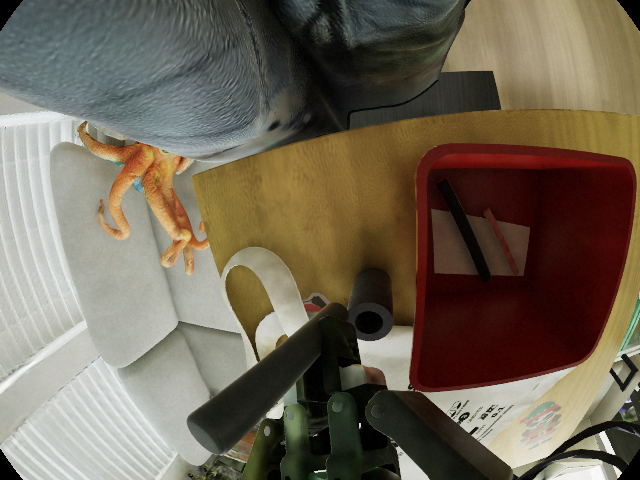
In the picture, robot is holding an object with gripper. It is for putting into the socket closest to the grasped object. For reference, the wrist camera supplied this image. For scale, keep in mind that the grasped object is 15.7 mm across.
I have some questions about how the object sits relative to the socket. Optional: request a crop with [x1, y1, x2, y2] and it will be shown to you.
[250, 240, 430, 420]
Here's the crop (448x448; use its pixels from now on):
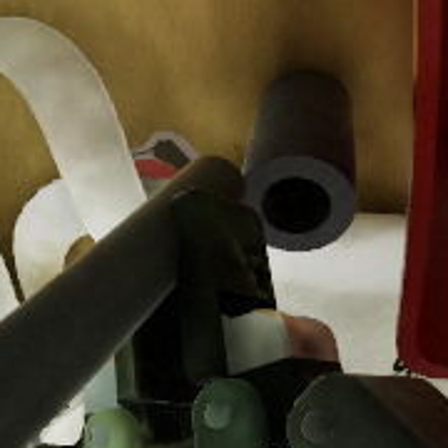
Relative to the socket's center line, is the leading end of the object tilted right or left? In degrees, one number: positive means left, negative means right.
-13
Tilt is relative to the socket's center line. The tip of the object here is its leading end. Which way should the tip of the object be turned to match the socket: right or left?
Left
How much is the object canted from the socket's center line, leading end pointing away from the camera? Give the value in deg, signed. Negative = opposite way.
8
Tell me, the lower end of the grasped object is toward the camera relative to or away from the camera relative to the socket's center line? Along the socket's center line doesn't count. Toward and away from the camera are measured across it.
toward
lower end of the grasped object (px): (216, 183)
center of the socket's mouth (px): (295, 206)
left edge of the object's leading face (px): (186, 174)
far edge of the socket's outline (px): (289, 233)
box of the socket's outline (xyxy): [260, 176, 331, 234]
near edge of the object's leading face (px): (222, 154)
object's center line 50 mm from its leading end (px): (111, 289)
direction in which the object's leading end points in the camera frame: [0.42, -0.13, 0.90]
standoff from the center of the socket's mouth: 15 mm
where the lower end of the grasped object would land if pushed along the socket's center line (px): (226, 151)
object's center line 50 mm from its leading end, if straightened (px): (168, 336)
